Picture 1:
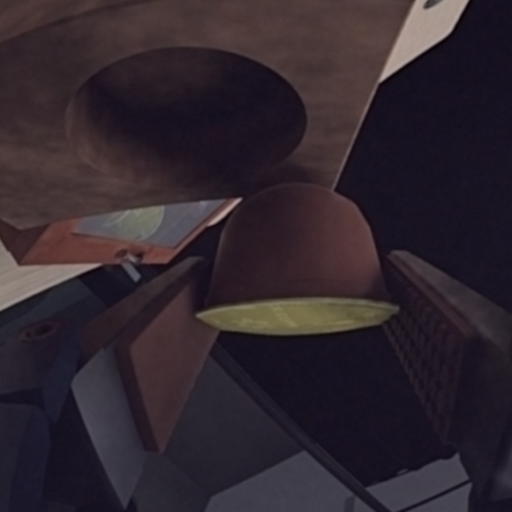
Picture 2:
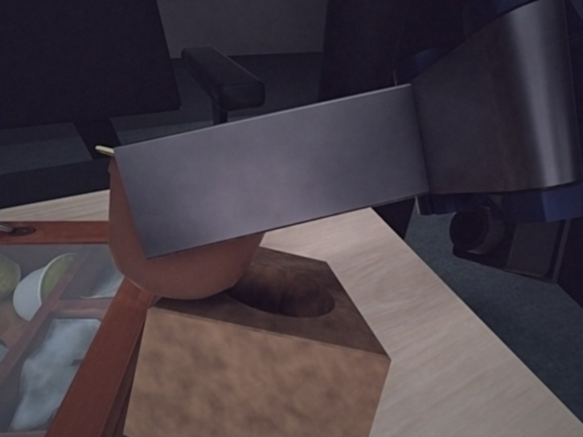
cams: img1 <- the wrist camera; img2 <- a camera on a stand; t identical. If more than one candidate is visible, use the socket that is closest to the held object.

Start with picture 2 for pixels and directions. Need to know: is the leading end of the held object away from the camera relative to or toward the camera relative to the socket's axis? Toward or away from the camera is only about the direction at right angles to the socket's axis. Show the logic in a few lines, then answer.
Picture 2: leading end at (175, 286), socket at (276, 286)
Picture 1: leading end at (295, 199), socket at (184, 135)
Let g be the gap along the axis, d the offset away from picture 2's camera, and s the offset to the right in picture 2
s ≈ -34.3 mm
In picture 2 it looks -7.4 mm out along the axis: 0.94 g + 0.34 d + 0.06 s = -7.4
In picture 1 it looks 31.3 mm across the axis (right is positive): -0.95 d - 0.32 s = 31.3
Solving: g = 2.1 mm, d = -21.4 mm
So: toward

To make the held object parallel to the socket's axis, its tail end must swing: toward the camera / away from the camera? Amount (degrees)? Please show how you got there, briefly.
Leading end at (175, 286)
10 mm back along its center line: (183, 255)
If it were straight, that would be at (181, 255)
The difference has a component of 0.8 px away from the camera
At about 1.27 px/mm, that's 0.8 / 1.27 = 0.6 mm
Its tail end leans asin(0.6 / 10) = 3° that way, so its leading end points toward the camera
So: 3° toward

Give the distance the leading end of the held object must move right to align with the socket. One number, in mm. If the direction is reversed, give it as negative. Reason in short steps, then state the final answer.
Leading end at (175, 286), socket at (276, 286)
Gap along the axis ≈ 2.0 mm
Pushed straight in, it lands at (173, 292)
Its miss has a component of 97.0 px left
Scale that way ≈ 2.83 px/mm
Offset = 97.0 / 2.83 = 34.3 mm
So: 34.3

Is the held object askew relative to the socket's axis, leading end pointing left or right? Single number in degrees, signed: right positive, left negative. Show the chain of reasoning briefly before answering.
Leading end at (175, 286)
10 mm back along its center line: (183, 255)
If it were straight, that would be at (181, 255)
The difference has a component of 1.9 px right
At about 3.44 px/mm, that's 1.9 / 3.44 = 0.6 mm
Its tail end leans asin(0.6 / 10) = 3° that way, so its leading end points left
So: -3
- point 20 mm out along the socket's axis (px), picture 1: (180, 227)
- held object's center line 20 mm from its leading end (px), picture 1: (296, 267)
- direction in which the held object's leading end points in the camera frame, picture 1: [-0.04, -0.99, 0.15]
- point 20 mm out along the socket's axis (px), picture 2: (288, 239)
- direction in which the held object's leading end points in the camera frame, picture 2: [-0.28, 0.96, 0.02]
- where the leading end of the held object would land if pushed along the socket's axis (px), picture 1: (295, 192)
